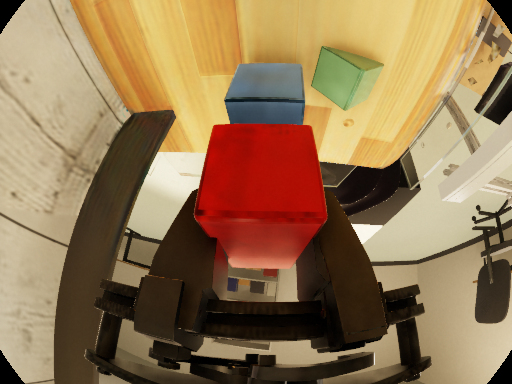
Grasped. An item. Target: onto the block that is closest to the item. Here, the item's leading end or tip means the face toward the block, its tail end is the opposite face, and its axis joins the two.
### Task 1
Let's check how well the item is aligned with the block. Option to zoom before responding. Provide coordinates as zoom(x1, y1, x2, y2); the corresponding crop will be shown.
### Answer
zoom(80, 0, 390, 310)
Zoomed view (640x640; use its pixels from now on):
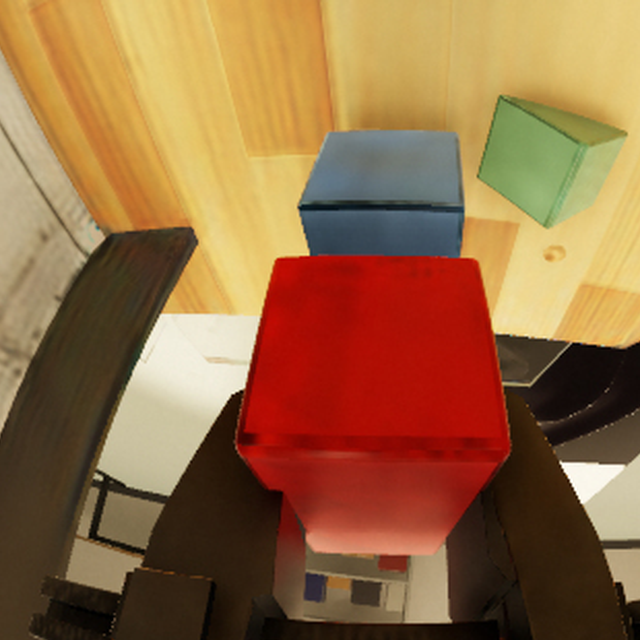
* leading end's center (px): [377, 374]
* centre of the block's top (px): [387, 315]
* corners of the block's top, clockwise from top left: [292, 204], [467, 206], [444, 385], [341, 379]
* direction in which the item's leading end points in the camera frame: [0.04, -0.86, 0.51]

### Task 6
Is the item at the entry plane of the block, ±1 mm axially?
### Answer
no
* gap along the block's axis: 0.0167 m
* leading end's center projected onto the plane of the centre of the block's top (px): [385, 307]

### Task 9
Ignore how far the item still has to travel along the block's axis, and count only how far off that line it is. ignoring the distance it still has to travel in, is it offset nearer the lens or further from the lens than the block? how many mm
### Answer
nearer the lens, 2.5 mm

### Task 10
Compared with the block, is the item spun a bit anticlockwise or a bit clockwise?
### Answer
clockwise

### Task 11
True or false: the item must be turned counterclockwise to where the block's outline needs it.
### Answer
True

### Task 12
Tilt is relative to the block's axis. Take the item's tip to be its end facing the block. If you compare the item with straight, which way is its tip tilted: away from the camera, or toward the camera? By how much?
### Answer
Away from the camera, 4 degrees

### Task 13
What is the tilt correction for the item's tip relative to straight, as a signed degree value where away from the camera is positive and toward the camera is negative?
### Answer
-4°

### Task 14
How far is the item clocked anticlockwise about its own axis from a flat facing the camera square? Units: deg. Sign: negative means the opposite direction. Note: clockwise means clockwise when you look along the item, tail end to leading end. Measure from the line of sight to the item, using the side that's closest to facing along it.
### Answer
1

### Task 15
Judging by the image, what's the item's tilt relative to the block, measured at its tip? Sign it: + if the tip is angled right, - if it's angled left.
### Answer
-5°

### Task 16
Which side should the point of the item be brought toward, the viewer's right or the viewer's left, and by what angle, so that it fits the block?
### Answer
The viewer's right, 5°
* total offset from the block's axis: 0.0026 m
